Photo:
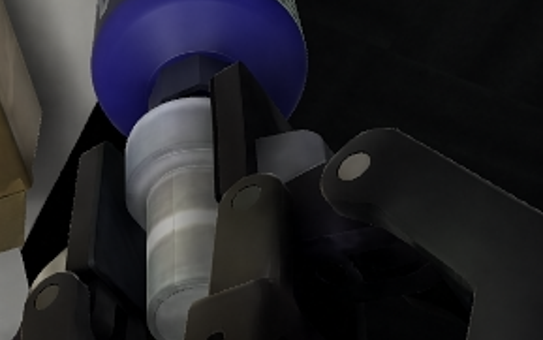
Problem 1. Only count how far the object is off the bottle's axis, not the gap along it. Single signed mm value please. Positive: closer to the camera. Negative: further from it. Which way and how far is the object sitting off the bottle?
2.2

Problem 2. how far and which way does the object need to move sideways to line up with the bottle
1.6 mm right

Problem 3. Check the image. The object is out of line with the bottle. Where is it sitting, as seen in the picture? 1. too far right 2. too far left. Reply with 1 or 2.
2
